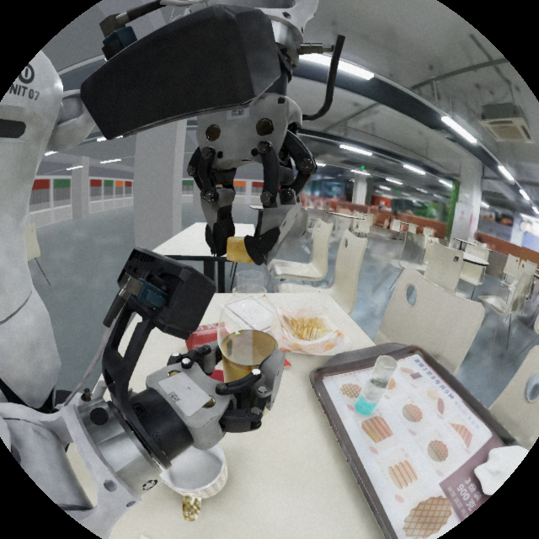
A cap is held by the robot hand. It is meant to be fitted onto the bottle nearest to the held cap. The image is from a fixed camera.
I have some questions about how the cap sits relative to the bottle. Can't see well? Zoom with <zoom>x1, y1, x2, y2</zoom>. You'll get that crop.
<zoom>190, 210, 290, 310</zoom>
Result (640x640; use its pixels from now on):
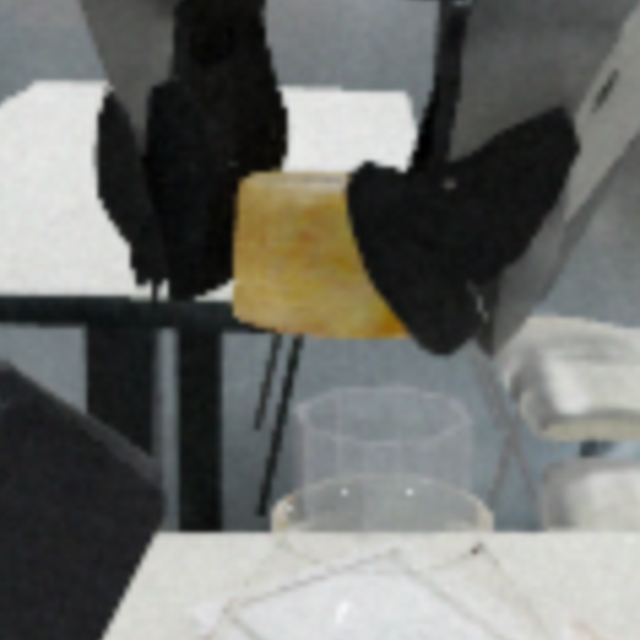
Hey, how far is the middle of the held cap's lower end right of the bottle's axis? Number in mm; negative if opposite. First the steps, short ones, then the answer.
Leading end at (347, 314), bottle at (382, 413)
Gap along the axis ≈ 14.4 mm
Pushed straight on, it lands at (345, 421)
Its miss has a component of 36.8 px left
Scale that way ≈ 7.66 px/mm
Offset = 36.8 / 7.66 = 4.8 mm
=> -4.8
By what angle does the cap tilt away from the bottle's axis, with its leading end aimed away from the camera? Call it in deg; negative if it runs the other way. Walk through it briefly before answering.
If it were straight, the cap would be seen about 73° from end-on
It's seen about 79° from end-on
Its top leans 79 - 73 = 6° away from the camera, so its leading end points toward the camera
=> -6
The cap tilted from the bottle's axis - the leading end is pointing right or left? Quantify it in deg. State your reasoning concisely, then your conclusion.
Leading end at (347, 314)
10 mm back along its center line: (351, 236)
If it were straight, that would be at (349, 238)
The difference has a component of 1.8 px right
At about 8.03 px/mm, that's 1.8 / 8.03 = 0.2 mm
Its top leans asin(0.2 / 10) = 1° that way, so its leading end points left
=> left, 1°
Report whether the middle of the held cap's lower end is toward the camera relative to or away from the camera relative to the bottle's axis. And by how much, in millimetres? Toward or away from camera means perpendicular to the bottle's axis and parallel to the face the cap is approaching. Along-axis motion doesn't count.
toward, 3.0 mm
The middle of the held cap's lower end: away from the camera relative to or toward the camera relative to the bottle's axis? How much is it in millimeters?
toward, 3.0 mm
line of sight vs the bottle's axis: 69°
